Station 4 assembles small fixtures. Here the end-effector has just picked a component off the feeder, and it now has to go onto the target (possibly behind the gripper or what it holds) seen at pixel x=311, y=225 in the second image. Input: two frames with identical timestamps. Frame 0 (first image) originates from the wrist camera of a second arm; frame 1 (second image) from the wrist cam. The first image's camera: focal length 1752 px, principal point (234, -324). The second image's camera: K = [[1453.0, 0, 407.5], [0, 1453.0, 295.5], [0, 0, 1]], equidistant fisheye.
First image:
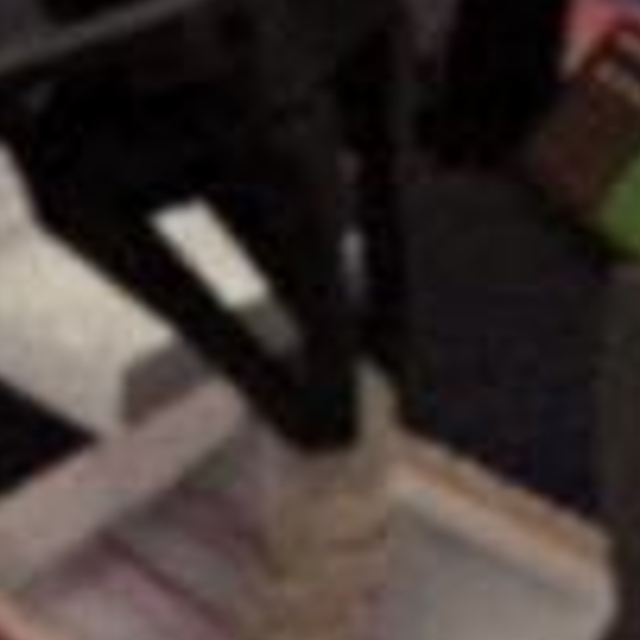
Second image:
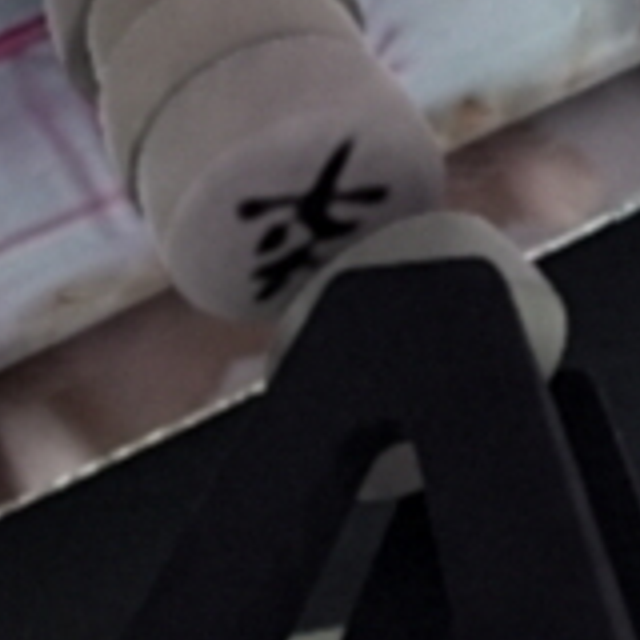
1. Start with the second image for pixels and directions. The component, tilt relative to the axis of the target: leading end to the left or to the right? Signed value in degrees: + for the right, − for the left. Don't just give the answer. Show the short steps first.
Leading end at (385, 321)
10 mm back along its center line: (446, 395)
If it were straight, that would be at (427, 404)
The difference has a component of 20.9 px to the right
At about 11.4 px/mm, that's 20.9 / 11.4 = 1.8 mm
Its back end leans asin(1.8 / 10) = 10° that way, so its leading end points to the left
=> -10

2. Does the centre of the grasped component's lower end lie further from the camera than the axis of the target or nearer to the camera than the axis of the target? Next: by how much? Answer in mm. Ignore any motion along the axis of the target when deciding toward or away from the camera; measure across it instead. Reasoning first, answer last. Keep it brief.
The second image: leading end at (385, 321), target at (311, 225)
The first image: leading end at (323, 427), target at (339, 424)
Let g be the gap along the axis, d the offset away from the second image's camera, and s the offset to the right in the second image
s ≈ 2.2 mm
In the second image it looks 10.8 mm out along the axis: 0.76 g + 0.65 d - 0.01 s = 10.8
In the first image it looks -1.0 mm out along the axis: 0.87 g - 0.44 d - 0.23 s = -1.0
Solving: g = 4.9 mm, d = 10.9 mm
=> further, 10.9 mm
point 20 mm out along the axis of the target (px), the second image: (395, 399)
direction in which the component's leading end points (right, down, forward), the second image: [-0.54, -0.64, 0.54]
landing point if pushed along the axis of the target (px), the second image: (366, 283)
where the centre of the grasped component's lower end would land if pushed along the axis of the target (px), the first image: (320, 448)

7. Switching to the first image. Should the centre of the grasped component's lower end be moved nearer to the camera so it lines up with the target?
no

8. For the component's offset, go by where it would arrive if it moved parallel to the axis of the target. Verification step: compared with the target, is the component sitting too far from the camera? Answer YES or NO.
NO
